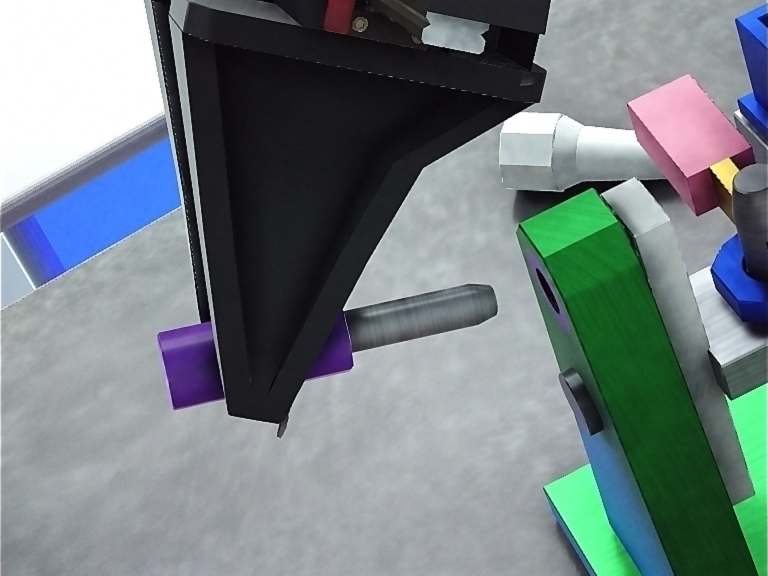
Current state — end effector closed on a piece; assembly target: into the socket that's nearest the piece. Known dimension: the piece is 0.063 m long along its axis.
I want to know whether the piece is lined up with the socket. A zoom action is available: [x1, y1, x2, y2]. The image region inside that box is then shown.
[320, 100, 640, 420]
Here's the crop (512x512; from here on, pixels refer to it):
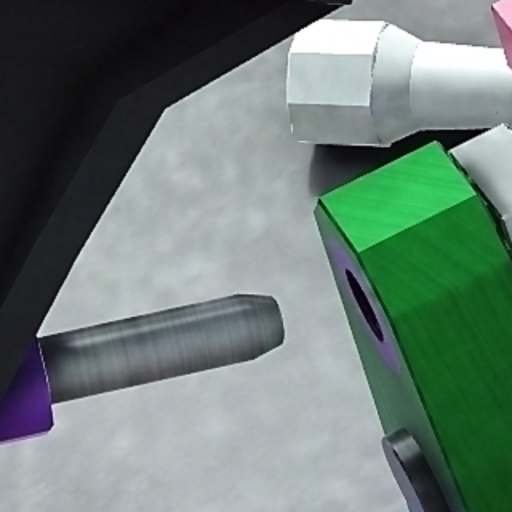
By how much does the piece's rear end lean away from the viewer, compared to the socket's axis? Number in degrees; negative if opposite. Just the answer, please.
-6
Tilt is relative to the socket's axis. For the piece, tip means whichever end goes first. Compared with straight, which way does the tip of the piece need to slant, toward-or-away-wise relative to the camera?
Toward the camera
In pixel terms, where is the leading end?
(278, 319)
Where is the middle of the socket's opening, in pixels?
(365, 305)
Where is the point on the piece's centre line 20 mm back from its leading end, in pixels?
(113, 355)
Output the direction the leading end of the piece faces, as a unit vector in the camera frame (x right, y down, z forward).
[0.97, -0.21, 0.14]
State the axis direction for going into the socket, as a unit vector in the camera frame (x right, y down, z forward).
[0.89, -0.46, 0.06]
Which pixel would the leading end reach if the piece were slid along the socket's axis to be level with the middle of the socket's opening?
(354, 280)
